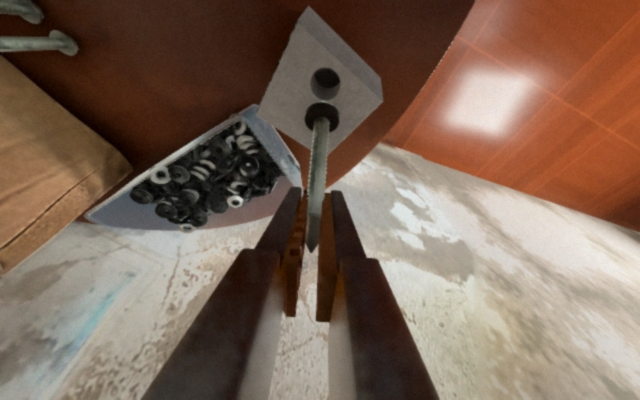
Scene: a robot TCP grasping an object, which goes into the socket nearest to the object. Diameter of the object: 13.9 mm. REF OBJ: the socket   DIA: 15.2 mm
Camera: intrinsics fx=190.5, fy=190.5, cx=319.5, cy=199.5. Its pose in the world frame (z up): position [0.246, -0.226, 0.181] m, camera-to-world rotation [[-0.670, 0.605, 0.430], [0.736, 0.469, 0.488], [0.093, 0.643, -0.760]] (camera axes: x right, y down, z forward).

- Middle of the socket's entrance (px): x=325, y=85
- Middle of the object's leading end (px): x=322, y=108
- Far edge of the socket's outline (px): x=321, y=99
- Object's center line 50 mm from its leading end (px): x=312, y=230
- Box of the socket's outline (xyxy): [310, 67, 340, 100]
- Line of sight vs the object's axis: 44.5°
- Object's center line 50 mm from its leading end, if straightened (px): x=299, y=212
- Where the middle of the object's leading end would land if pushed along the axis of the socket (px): x=329, y=79
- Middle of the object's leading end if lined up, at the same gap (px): x=317, y=114
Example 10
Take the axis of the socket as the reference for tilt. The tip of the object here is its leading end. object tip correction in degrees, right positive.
6.6
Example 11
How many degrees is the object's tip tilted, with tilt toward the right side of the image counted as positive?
-6.6°
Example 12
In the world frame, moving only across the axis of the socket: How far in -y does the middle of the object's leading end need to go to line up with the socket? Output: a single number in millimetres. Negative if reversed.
0
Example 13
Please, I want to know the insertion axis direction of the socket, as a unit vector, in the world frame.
[-0.33, 0.00, -0.95]
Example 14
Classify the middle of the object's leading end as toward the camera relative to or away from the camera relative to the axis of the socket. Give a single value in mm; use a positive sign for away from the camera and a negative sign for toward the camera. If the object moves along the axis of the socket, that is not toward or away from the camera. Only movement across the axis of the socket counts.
-3
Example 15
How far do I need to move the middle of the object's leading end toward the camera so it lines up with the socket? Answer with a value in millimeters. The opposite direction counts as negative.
-3
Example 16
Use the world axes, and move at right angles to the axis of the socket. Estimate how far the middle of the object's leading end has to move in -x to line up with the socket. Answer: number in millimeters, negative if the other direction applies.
-3
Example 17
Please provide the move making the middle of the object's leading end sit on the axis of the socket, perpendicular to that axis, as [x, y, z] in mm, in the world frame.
[3.2, 0.2, -1.1]
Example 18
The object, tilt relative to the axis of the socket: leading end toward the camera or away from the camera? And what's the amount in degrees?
Toward, 14.6°
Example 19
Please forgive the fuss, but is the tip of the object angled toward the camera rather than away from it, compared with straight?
Yes
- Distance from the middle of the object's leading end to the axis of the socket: 3 mm
